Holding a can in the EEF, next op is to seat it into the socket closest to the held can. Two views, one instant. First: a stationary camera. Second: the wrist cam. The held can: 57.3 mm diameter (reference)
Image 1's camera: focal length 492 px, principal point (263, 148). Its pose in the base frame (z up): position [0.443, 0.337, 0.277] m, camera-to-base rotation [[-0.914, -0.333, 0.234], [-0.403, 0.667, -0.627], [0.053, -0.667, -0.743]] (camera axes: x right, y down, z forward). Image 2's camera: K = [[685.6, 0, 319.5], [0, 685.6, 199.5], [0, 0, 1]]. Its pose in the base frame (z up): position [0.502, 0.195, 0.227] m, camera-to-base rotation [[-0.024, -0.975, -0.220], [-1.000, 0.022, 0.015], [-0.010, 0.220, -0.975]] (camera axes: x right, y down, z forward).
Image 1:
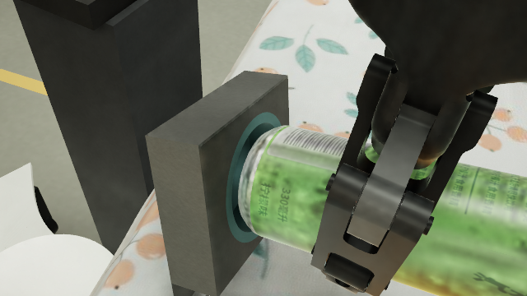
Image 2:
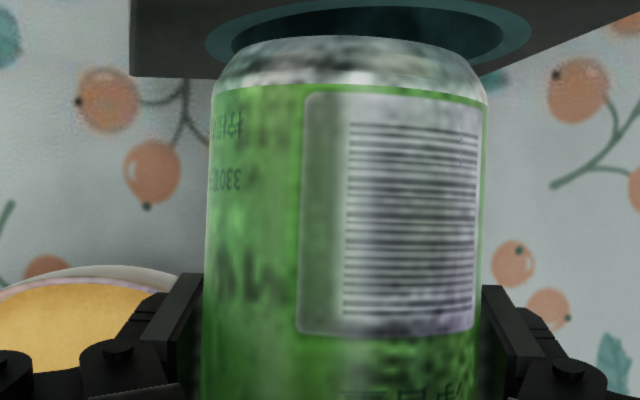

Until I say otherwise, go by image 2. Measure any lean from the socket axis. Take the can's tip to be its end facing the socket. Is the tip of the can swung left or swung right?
It's swung right.

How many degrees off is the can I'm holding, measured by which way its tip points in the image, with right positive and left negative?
4°

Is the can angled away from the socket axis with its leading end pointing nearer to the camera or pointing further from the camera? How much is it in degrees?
nearer, 1°

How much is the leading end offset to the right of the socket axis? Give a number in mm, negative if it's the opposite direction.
-3.3

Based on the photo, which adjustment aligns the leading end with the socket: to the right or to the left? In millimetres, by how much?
right, 3.3 mm

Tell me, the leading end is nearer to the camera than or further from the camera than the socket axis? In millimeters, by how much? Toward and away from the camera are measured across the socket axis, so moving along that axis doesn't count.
nearer, 5.4 mm

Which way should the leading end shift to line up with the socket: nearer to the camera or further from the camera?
further
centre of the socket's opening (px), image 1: (259, 177)
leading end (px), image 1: (262, 177)
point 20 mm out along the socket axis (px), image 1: (294, 184)
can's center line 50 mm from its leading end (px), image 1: (355, 202)
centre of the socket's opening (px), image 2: (365, 47)
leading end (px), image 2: (350, 63)
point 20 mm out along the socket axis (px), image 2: (367, 138)
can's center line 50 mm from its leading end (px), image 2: (340, 300)
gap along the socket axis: 4.6 mm
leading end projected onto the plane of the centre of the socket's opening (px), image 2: (350, 41)
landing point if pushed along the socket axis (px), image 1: (254, 175)

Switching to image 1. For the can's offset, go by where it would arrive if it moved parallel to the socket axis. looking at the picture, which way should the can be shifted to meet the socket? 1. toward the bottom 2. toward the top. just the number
1

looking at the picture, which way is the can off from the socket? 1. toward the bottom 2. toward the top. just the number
2
